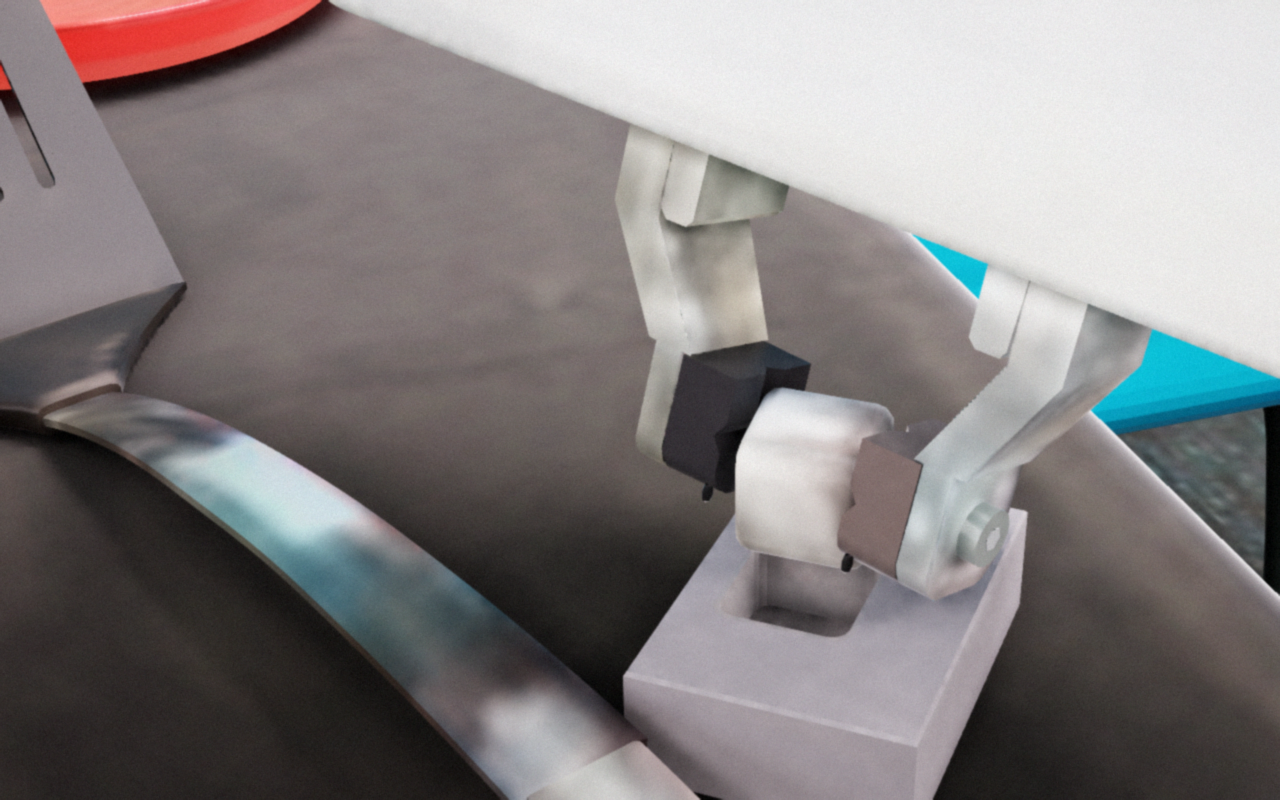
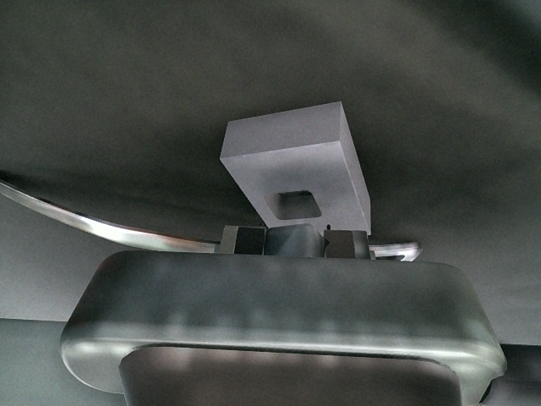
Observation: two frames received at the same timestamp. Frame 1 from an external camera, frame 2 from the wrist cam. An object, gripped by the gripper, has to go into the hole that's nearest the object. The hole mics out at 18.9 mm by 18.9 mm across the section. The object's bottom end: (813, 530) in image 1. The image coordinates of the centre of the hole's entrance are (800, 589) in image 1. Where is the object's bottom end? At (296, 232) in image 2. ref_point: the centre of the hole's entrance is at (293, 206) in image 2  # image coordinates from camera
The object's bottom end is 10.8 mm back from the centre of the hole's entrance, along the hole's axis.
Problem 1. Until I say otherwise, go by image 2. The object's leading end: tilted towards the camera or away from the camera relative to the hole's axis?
Towards
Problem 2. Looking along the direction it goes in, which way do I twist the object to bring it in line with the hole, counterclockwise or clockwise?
Twist it 4° clockwise.
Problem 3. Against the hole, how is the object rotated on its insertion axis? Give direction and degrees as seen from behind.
Anticlockwise 4°
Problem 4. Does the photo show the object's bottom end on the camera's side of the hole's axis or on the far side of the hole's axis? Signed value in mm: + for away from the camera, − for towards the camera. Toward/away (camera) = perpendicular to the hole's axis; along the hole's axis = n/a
+0.2
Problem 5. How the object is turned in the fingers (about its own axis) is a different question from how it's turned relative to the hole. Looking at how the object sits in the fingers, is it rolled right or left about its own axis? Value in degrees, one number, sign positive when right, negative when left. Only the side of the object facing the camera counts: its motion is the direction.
-22
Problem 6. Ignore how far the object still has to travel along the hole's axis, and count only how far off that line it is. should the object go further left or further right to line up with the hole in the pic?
further left
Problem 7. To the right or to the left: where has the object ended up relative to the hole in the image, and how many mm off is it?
To the right, 2.1 mm
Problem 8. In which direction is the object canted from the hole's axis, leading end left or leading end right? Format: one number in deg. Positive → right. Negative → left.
-3
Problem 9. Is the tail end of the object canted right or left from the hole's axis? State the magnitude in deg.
Right, 3°
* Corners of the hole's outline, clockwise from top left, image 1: (760, 540), (884, 567), (843, 640), (713, 611)
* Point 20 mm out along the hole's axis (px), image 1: (803, 468)
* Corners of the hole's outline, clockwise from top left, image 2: (261, 195), (310, 189), (323, 216), (278, 220)
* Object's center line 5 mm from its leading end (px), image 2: (295, 244)
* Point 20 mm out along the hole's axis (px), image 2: (288, 253)
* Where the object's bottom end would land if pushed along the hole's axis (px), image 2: (298, 207)
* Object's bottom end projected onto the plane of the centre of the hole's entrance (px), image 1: (811, 595)
